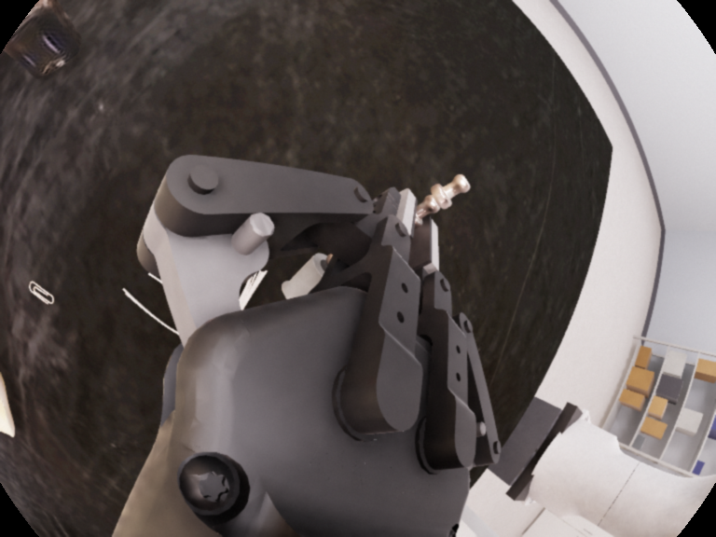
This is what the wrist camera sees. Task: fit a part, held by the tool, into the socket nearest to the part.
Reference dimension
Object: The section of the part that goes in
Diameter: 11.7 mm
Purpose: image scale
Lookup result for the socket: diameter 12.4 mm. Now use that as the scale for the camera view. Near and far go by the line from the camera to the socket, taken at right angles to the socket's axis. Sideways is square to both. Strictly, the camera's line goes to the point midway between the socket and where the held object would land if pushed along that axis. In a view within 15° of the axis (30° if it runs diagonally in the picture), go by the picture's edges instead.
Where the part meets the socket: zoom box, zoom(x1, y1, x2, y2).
zoom(270, 220, 370, 320)
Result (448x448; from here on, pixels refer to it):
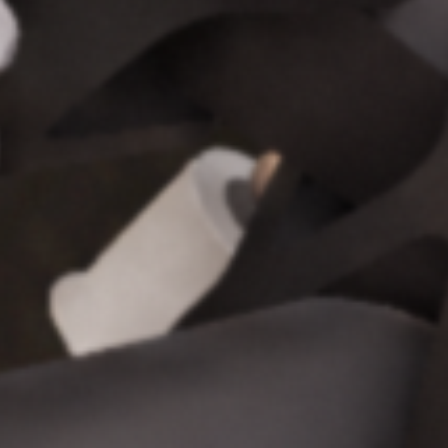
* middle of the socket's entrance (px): (263, 217)
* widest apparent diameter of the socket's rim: 102 px
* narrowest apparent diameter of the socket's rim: 48 px
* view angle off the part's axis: 57°
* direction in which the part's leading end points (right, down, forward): [-0.75, 0.46, 0.48]
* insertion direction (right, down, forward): [-0.68, 0.61, 0.40]
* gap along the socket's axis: 2.4 mm
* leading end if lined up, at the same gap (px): (276, 205)
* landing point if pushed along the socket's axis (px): (265, 217)

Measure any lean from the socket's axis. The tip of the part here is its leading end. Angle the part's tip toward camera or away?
toward

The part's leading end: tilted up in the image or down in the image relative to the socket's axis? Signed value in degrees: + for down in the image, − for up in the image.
-9

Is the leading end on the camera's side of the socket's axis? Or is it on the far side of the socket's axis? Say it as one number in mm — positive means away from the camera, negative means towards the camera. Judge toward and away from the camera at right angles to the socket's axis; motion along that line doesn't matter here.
0.3

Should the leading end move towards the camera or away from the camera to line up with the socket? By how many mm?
0.3 mm towards
